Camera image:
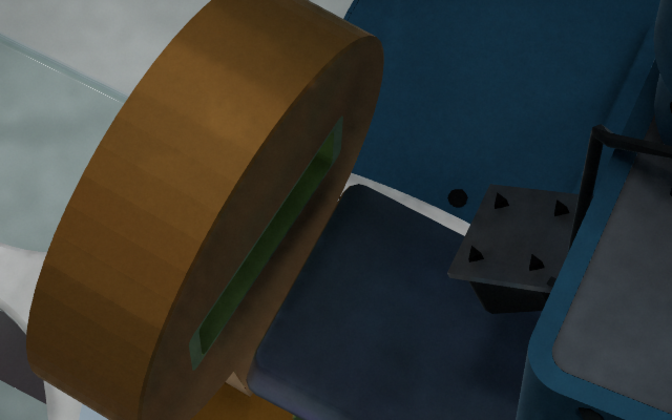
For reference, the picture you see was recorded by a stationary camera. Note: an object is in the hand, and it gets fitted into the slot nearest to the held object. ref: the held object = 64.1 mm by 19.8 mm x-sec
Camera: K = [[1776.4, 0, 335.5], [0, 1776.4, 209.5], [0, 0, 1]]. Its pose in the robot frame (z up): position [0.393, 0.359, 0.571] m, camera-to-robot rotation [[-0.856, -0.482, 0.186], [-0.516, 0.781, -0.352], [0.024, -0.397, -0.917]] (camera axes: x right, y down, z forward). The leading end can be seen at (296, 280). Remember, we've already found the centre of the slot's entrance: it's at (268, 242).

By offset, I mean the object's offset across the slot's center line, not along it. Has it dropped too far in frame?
Yes

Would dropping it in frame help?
No

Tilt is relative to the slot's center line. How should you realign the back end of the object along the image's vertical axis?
Tilt it down

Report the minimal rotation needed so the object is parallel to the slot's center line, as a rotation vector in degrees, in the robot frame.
[0, 6, -5]

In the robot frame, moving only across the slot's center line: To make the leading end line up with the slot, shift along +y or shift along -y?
+y

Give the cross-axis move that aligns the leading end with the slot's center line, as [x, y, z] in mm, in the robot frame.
[0.0, 1.6, 21.3]

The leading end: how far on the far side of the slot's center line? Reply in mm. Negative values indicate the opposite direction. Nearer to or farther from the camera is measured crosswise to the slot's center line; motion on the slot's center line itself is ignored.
+21

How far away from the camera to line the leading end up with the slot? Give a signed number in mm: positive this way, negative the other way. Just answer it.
-21

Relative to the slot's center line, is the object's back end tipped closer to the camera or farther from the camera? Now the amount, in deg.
farther, 7 deg

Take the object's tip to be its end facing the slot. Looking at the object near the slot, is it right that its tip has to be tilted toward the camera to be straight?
No

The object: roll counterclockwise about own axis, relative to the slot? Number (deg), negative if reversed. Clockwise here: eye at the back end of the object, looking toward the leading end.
-6
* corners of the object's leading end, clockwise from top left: (349, 179), (337, 210), (241, 383), (250, 358)
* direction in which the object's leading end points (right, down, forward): [-0.89, -0.46, 0.06]
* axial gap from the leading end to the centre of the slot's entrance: 8 mm
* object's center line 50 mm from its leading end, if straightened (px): (454, 371)
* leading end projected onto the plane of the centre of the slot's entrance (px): (272, 267)
